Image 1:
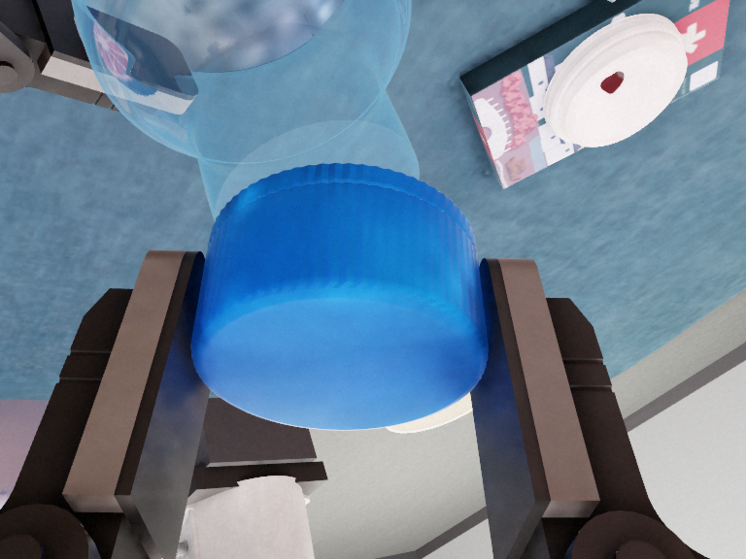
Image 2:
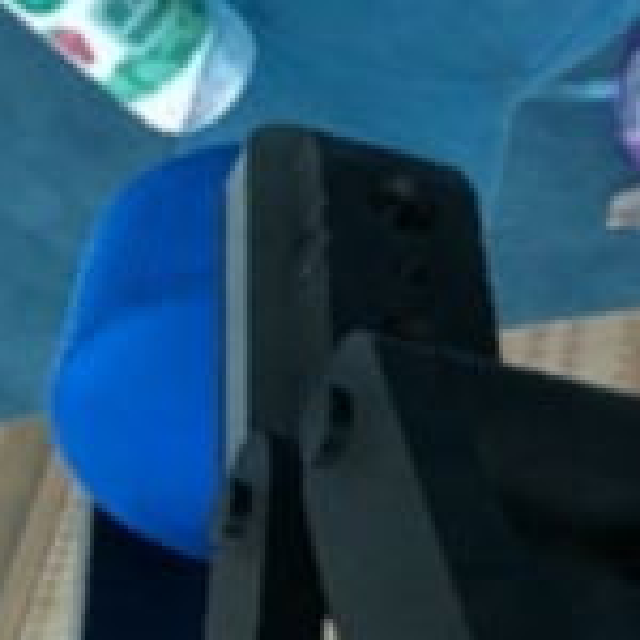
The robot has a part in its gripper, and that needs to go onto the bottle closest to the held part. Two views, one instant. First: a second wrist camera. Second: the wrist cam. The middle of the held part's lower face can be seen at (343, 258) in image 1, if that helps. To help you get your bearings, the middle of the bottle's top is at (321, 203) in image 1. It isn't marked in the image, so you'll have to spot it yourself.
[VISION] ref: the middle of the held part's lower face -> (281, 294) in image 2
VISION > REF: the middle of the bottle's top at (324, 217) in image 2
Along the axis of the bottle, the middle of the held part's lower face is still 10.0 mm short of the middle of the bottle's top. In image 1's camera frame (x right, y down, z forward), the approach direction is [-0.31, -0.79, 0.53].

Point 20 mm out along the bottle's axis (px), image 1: (359, 304)
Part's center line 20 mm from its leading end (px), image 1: (340, 373)
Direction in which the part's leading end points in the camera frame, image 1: [-0.01, -0.80, 0.59]
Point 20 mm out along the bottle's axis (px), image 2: (281, 385)
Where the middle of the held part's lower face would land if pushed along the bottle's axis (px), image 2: (302, 213)
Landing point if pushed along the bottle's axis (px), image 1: (325, 211)
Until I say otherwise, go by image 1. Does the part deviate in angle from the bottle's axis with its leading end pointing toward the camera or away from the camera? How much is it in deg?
Away, 6°
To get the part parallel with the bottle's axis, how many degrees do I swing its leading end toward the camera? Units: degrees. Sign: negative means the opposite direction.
6
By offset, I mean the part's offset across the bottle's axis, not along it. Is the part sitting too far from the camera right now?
Yes
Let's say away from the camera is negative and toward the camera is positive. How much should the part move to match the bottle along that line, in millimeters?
+2.4 mm
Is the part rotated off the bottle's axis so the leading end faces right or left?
Right
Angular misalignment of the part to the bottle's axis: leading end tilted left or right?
Right
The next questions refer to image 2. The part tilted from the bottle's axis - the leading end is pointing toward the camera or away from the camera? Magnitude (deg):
Away, 17°
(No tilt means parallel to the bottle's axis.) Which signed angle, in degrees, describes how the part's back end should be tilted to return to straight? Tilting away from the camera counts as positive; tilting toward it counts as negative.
+17°
